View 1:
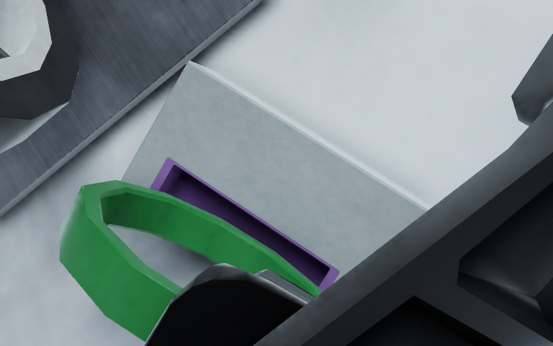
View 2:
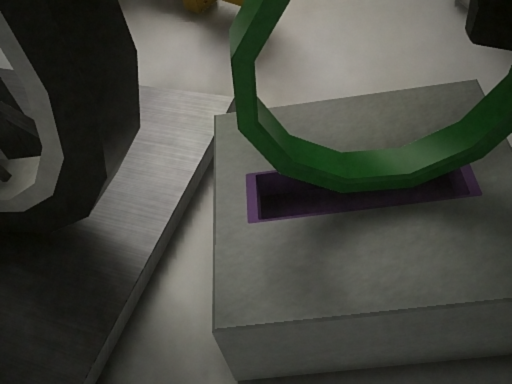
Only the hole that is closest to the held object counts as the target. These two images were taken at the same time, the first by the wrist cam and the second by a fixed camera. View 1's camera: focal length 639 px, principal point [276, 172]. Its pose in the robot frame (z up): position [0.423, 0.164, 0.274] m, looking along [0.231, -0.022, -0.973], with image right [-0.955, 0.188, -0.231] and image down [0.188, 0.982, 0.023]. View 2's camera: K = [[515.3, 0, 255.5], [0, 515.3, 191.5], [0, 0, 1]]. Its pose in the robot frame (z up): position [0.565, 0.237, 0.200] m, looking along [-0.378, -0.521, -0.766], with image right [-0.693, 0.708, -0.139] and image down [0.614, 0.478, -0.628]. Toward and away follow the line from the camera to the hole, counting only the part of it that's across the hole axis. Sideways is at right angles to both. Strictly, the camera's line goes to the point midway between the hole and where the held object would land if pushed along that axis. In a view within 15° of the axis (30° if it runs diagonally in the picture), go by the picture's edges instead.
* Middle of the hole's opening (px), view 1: [236, 237]
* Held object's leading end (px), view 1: [238, 251]
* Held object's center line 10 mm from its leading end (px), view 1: [231, 257]
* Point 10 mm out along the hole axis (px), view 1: [226, 241]
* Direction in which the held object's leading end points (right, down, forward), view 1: [0.15, -0.06, 0.99]
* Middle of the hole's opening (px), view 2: [357, 184]
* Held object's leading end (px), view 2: [372, 174]
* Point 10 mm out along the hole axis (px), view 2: [357, 161]
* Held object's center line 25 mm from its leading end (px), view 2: [384, 106]
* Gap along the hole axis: 0.52 cm
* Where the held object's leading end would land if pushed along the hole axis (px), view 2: [371, 186]
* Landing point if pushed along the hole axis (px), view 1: [243, 249]
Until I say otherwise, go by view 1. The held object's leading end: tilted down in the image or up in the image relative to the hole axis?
Up
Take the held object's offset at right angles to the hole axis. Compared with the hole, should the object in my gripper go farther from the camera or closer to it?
It should go farther from the camera.
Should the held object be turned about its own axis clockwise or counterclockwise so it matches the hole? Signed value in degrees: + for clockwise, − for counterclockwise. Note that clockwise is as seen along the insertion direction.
1
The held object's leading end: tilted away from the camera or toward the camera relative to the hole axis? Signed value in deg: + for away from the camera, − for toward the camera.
3
